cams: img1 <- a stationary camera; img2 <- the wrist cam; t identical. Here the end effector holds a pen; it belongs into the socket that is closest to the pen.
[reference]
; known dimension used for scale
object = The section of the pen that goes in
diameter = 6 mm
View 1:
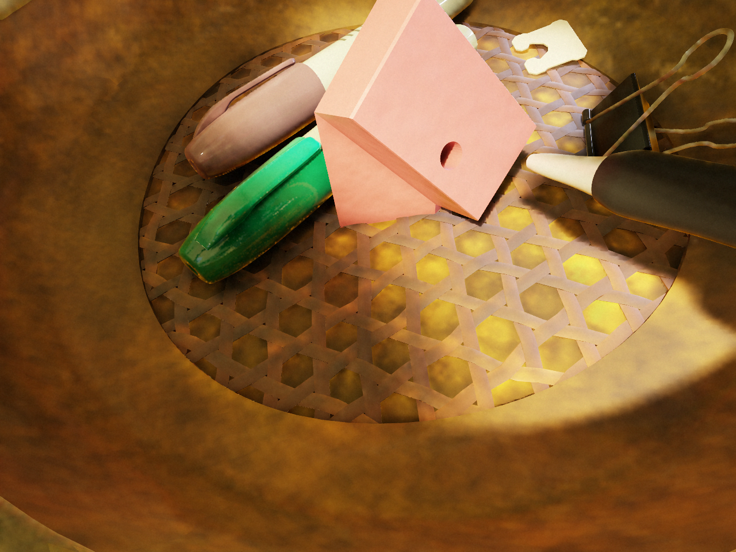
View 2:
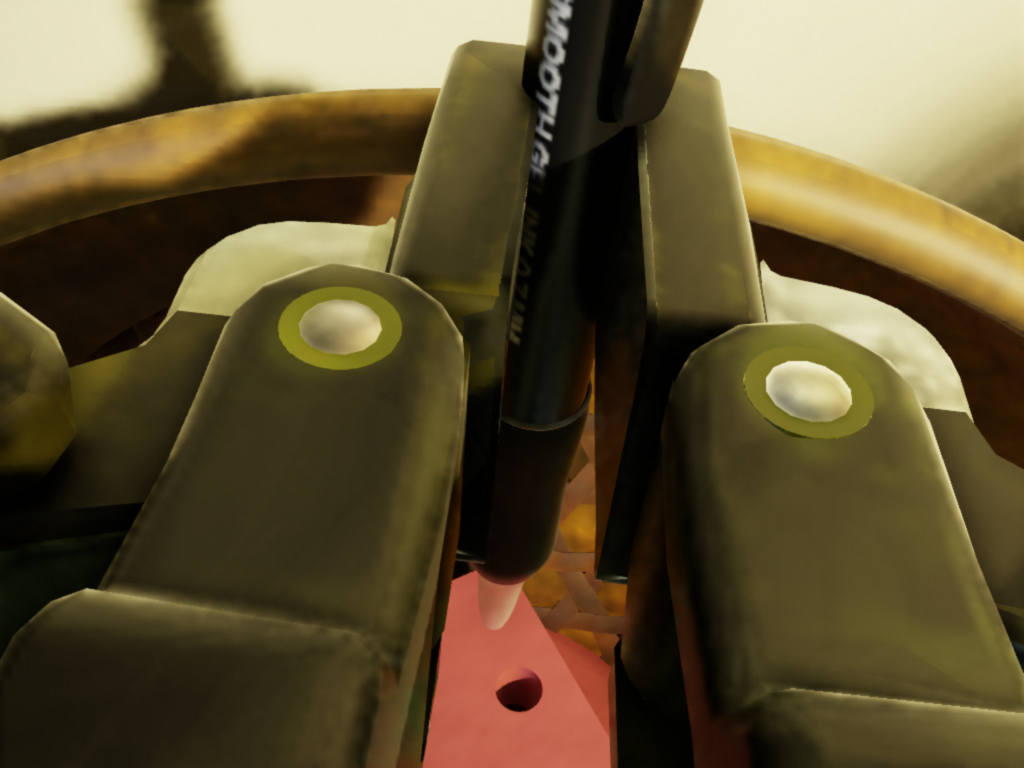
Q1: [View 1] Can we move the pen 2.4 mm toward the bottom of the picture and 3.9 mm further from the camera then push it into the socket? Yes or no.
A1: No. That move goes the wrong way. Move the pen 2.4 mm toward the bottom of the picture and 3.9 mm nearer to the camera. Then guide it straight in.
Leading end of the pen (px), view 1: (530, 161)
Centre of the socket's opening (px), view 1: (451, 156)
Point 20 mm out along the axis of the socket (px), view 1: (515, 170)
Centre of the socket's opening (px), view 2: (518, 689)
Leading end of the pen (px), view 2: (493, 620)
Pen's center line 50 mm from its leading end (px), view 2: (535, 381)
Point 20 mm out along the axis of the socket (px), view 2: (528, 624)
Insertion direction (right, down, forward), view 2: [-0.06, 0.61, 0.79]
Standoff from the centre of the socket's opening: 19.7 mm
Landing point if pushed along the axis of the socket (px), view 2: (486, 684)
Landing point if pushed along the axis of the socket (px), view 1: (465, 148)
